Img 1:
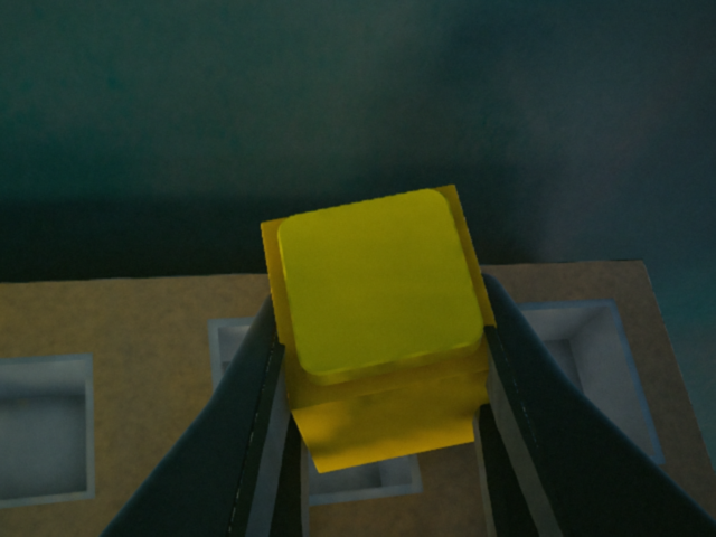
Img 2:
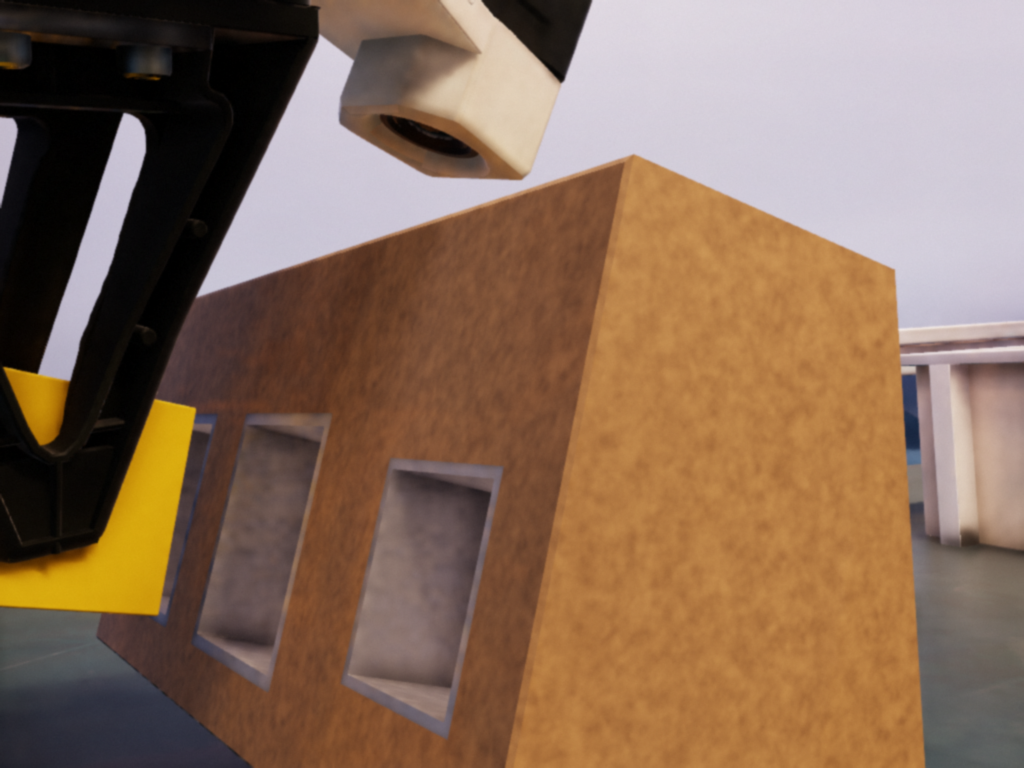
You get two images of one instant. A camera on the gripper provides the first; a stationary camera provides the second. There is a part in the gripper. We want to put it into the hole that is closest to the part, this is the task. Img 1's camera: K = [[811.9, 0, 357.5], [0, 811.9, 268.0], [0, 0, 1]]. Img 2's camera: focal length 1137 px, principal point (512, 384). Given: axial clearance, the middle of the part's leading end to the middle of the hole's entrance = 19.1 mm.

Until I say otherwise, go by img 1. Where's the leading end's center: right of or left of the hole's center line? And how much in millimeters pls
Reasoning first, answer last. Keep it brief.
Leading end at (385, 376), hole at (313, 404)
Gap along the axis ≈ 19.1 mm
Pushed straight in, it lands at (362, 405)
Its miss has a component of 48.9 px right
Scale that way ≈ 4.63 px/mm
Offset = 48.9 / 4.63 = 10.6 mm
Answer: Right, 10.6 mm
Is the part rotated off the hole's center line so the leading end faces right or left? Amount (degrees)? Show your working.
Leading end at (385, 376)
30 mm back along its center line: (379, 313)
If it were straight, that would be at (434, 314)
The difference has a component of 52.8 px left
At about 6.01 px/mm, that's 52.8 / 6.01 = 8.8 mm
Its rear end leans asin(8.8 / 30) = 17° that way, so its leading end points right
Answer: Right, 17°
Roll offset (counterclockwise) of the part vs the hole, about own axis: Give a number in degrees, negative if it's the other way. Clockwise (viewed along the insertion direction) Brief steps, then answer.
Across its leading end, its midline runs from (304, 392) to (466, 359)
Matched to the hole, that would run from (304, 390) to (466, 362)
So it's rolled about 2° counterclockwise
Answer: 2
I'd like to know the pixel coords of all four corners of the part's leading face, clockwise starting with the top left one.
(292, 318), (446, 287), (487, 438), (318, 474)
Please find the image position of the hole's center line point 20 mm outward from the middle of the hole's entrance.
(333, 372)
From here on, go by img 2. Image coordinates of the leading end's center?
(124, 502)
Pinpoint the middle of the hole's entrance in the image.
(256, 537)
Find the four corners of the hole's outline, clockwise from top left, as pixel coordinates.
(247, 424), (324, 426), (267, 676), (196, 633)
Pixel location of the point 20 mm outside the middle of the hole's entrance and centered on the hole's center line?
(132, 513)
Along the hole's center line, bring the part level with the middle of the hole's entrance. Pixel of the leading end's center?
(238, 524)
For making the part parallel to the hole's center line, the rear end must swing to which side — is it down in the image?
No
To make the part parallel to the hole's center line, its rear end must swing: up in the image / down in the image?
Up
